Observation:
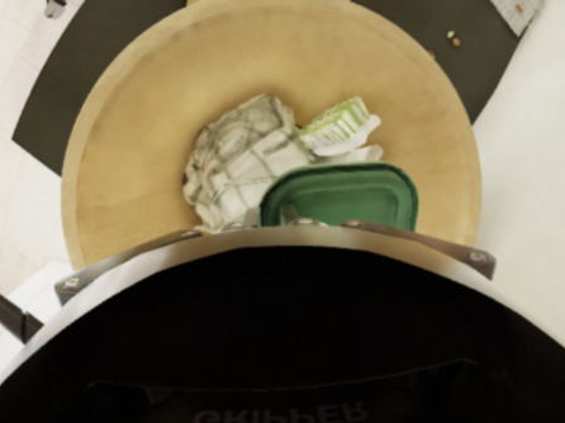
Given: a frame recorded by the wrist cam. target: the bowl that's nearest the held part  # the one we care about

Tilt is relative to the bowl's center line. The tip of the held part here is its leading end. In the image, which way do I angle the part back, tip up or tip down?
Tip down
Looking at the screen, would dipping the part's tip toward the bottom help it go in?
Yes
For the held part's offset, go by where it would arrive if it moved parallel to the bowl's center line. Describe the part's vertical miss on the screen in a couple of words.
Too far down
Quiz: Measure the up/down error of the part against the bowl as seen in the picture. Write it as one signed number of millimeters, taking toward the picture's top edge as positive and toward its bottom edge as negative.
-3.1 mm
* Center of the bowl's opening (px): (292, 228)
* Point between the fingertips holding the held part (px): (270, 225)
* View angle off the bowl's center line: 20°
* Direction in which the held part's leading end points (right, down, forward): [-0.12, -0.51, 0.85]
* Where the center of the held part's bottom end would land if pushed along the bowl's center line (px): (333, 231)
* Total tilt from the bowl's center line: 11°
